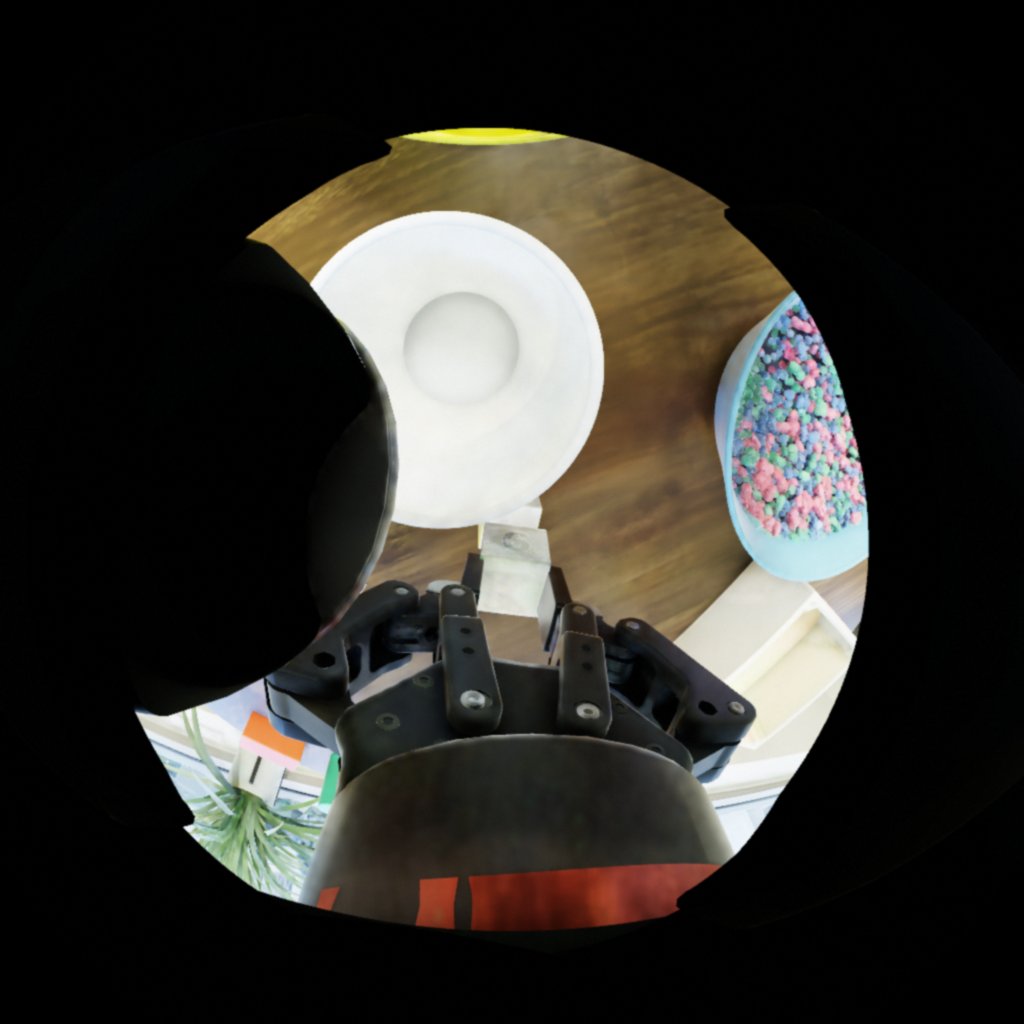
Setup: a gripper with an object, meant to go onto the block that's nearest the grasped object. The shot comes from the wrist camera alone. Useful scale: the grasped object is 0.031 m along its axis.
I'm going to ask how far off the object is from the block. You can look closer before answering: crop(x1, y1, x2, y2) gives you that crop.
crop(450, 440, 610, 600)
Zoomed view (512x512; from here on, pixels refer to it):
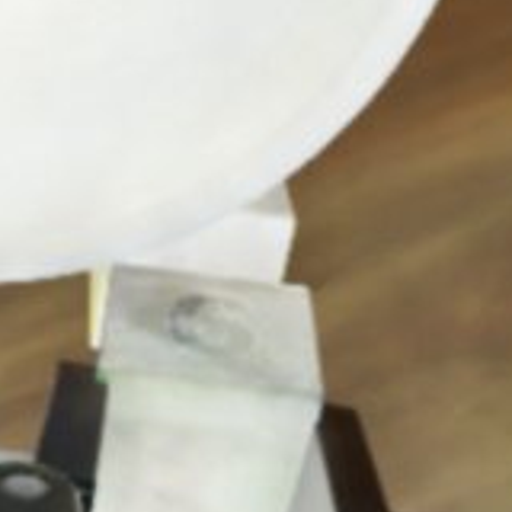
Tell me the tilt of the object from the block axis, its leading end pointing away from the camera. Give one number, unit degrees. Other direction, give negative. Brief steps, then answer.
If it were straight, the object would be seen about 31° from end-on
It's seen about 31° from end-on
Its back end leans 31 - 31 = 0°
So: 0
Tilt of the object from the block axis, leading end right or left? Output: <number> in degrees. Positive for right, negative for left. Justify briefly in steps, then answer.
Leading end at (197, 356)
30 mm back along its center line: (193, 471)
If it were straight, that would be at (210, 472)
The difference has a component of 16.7 px left
At about 7.44 px/mm, that's 16.7 / 7.44 = 2.2 mm
Its back end leans asin(2.2 / 30) = 4° that way, so its leading end points right
So: 4
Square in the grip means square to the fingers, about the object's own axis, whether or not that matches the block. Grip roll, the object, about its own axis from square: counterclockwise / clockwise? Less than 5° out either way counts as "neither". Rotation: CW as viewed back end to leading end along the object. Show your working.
Across its leading end, its midline runs from (100, 344) to (294, 368)
Square in the fingers, that would run from (101, 340) to (293, 373)
So it's rolled about 3° counterclockwise
So: neither
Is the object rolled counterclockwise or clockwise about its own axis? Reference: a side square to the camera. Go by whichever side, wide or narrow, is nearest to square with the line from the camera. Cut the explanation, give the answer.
clockwise
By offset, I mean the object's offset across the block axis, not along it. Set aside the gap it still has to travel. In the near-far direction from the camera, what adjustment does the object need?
Move it nearer the camera.
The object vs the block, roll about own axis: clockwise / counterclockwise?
counterclockwise
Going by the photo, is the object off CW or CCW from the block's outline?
It's off 3° CCW.
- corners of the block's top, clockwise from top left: (116, 191), (298, 220), (259, 374), (87, 350)
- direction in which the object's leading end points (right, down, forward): [0.02, -0.43, 0.90]
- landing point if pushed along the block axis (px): (191, 301)
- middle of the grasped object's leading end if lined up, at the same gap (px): (197, 342)
